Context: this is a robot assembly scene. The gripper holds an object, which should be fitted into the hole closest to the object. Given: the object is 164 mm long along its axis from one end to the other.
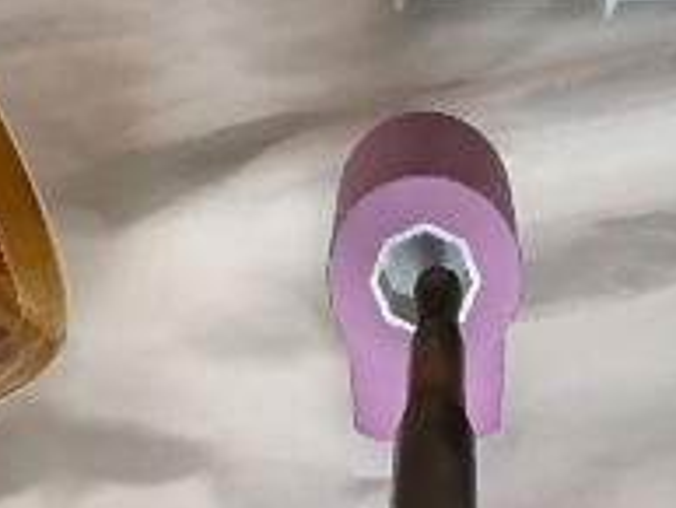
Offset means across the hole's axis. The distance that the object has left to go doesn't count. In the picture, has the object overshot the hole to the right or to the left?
It has overshot to the right.
